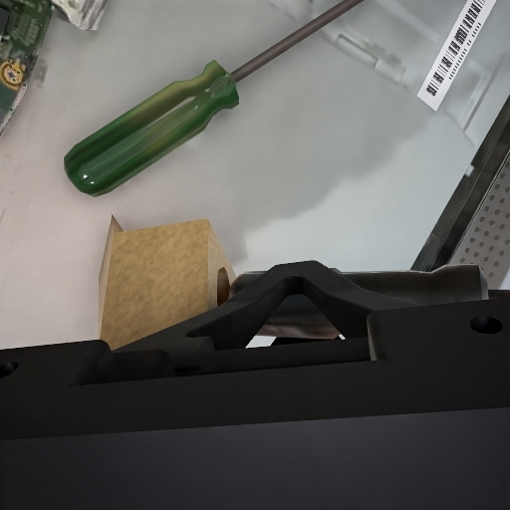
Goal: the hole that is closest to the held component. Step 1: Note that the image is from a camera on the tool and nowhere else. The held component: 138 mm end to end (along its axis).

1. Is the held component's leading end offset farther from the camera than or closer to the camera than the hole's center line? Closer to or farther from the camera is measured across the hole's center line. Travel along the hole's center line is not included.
Farther
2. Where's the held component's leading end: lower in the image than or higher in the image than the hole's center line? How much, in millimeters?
Higher, 0.3 mm
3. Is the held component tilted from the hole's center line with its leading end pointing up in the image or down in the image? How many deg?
Up, 6°
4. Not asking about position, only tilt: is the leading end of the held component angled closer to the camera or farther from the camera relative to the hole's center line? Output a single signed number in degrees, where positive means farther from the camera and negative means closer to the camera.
+11
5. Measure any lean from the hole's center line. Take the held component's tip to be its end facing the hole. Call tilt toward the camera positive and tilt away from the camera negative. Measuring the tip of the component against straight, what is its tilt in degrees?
-11°
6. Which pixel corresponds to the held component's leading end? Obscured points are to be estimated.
(235, 302)
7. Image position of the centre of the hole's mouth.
(226, 304)
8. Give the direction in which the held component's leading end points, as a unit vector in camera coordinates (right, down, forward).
[-0.94, 0.04, 0.34]
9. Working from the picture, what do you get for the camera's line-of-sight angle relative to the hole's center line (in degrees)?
78°
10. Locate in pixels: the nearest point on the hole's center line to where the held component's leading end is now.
(232, 303)
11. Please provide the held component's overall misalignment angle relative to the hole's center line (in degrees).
13°
